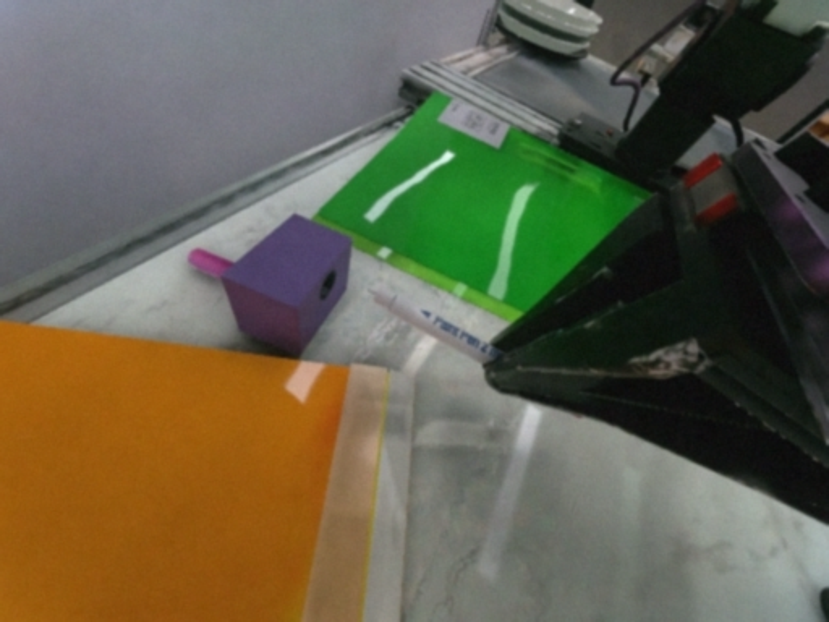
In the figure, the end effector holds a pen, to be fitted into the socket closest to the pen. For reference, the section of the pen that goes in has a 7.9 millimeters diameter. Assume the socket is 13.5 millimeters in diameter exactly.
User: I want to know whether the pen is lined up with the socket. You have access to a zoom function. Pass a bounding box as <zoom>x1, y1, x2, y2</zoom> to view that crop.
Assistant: <zoom>270, 190, 440, 360</zoom>
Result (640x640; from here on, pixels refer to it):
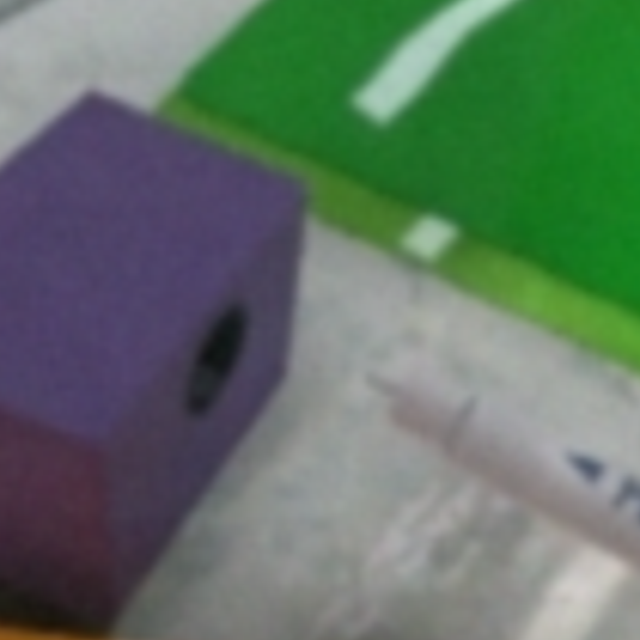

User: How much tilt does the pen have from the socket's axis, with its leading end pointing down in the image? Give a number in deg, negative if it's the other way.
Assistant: -6

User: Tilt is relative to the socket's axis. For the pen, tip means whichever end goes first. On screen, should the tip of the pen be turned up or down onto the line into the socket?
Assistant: down

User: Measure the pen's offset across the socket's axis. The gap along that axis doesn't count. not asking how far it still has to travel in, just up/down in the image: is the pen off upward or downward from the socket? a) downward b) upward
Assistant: b

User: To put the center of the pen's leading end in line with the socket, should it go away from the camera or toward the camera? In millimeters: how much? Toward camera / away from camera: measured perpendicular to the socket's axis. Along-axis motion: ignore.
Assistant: Unclear from this view: somewhere between 3.0 mm toward and 8.0 mm away. A closer look or another angle would help.
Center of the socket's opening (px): (218, 359)
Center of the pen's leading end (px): (366, 371)
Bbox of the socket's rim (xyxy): [190, 309, 243, 409]
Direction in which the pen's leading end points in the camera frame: [-0.87, -0.48, 0.06]
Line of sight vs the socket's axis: 73 deg
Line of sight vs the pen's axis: 76 deg
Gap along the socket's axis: 18.8 mm
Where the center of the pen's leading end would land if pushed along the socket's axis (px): (221, 309)
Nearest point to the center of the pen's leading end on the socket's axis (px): (355, 418)
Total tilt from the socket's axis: 7 deg
